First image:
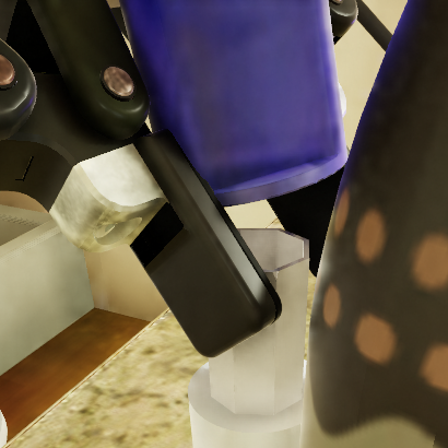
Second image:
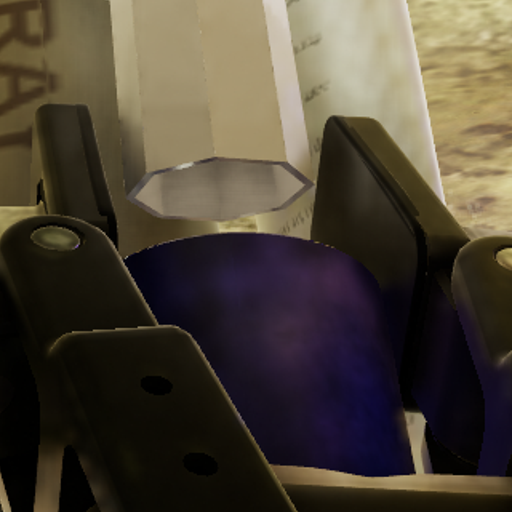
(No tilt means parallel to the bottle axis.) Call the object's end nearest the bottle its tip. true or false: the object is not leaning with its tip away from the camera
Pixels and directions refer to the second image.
false
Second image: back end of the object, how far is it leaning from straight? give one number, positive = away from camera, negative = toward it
-12°
